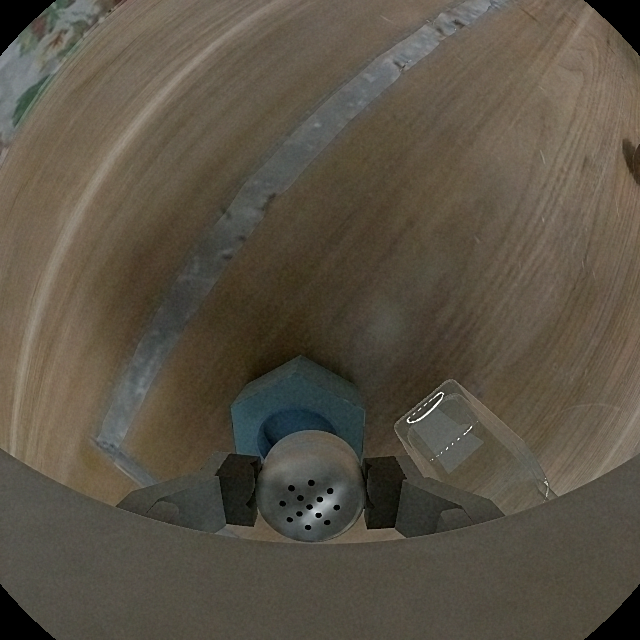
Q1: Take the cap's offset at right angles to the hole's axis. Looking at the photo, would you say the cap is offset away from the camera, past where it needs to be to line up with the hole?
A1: No

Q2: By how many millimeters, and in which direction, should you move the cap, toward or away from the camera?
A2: 3.2 mm away from the camera

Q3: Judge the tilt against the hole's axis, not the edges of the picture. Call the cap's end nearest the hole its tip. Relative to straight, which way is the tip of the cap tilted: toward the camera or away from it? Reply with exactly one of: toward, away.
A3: away

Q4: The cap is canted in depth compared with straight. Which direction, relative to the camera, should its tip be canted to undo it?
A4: Toward the camera

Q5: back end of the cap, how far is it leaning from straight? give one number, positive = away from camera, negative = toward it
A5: -16°

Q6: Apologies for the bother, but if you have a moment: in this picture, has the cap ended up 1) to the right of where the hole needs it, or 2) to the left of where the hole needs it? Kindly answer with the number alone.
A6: 1
